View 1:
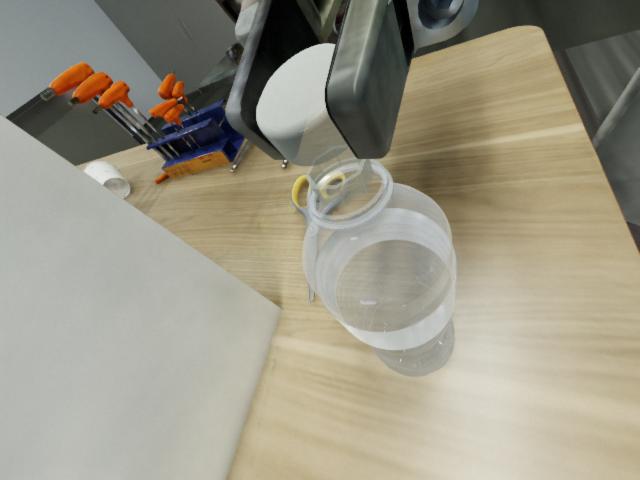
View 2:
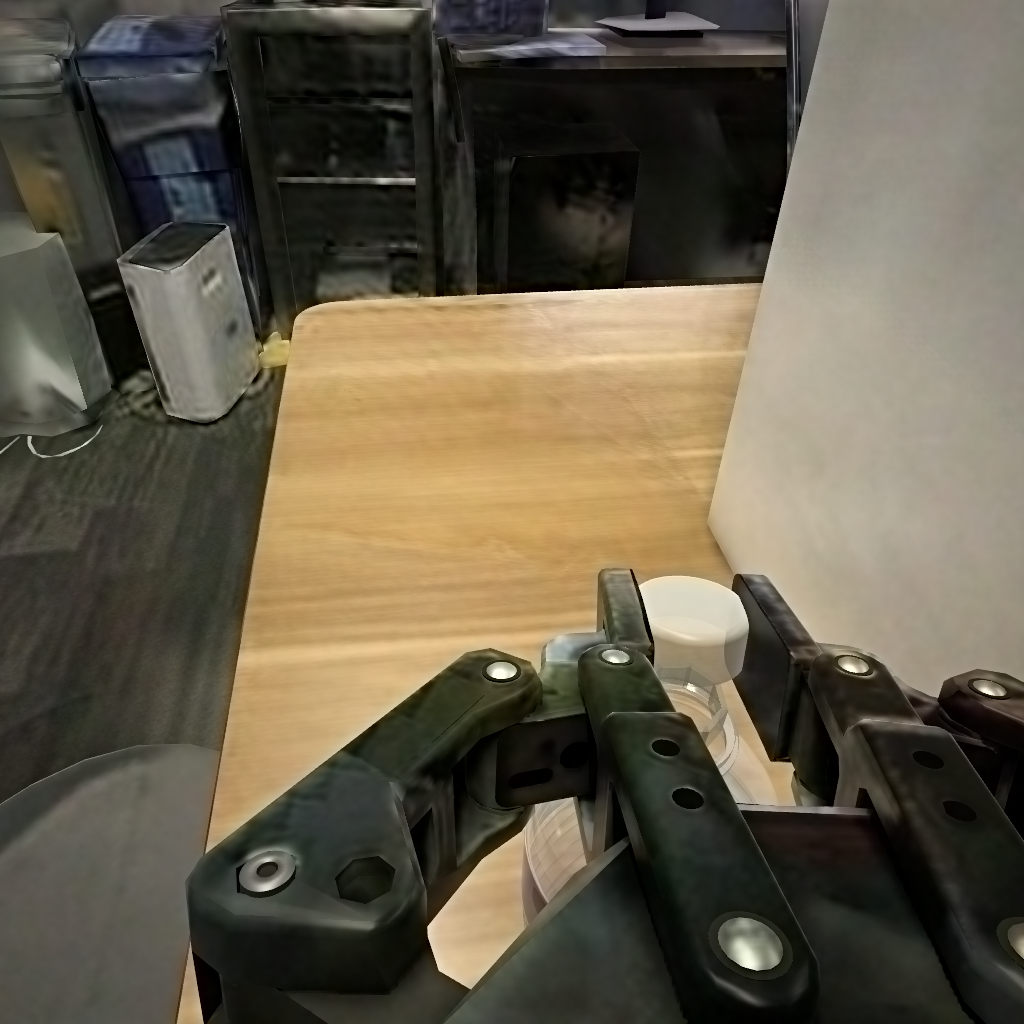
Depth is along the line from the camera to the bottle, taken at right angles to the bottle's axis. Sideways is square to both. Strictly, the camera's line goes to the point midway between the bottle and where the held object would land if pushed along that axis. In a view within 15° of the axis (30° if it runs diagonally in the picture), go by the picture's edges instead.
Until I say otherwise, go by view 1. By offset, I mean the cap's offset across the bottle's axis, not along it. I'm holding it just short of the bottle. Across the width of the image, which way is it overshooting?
To the right.

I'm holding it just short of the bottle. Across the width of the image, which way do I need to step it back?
To the left.

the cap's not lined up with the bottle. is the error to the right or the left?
to the right

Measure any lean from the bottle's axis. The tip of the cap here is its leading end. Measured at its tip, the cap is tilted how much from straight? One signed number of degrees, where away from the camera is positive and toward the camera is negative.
+11°

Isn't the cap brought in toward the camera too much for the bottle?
Yes

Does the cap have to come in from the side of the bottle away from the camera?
No

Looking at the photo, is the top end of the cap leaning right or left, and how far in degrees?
Left, 8°
